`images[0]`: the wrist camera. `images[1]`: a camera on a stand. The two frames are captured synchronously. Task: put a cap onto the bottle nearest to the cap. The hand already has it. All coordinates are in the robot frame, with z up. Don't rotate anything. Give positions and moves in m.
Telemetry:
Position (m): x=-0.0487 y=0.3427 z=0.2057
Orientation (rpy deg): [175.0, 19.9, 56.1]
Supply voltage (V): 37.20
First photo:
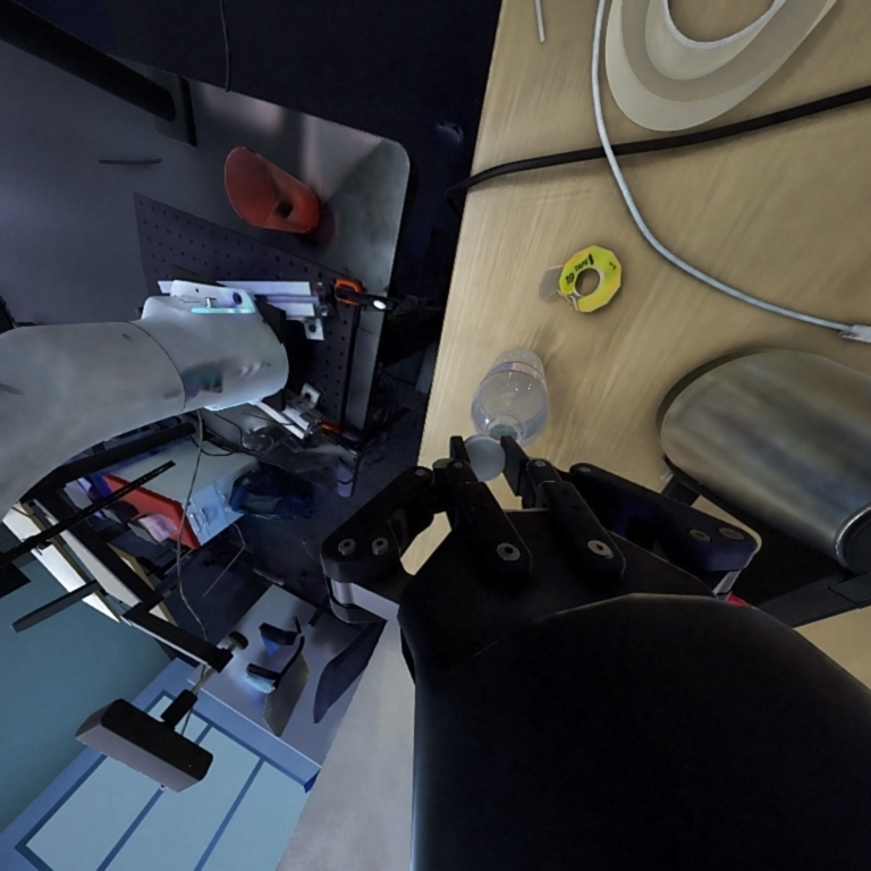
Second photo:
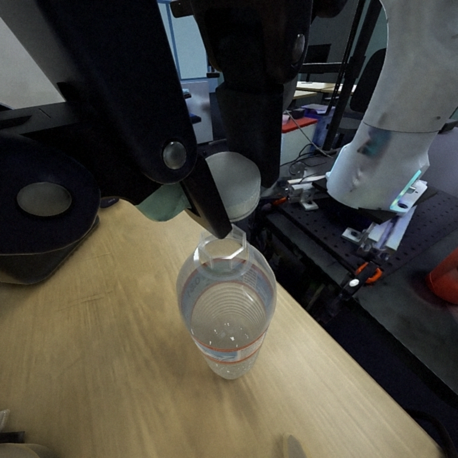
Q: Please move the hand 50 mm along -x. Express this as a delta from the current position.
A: x=-0.0500 y=0.0000 z=0.0000

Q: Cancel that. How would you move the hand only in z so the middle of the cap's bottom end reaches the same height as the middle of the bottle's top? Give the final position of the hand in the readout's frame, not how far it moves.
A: x=-0.0487 y=0.3427 z=0.1901
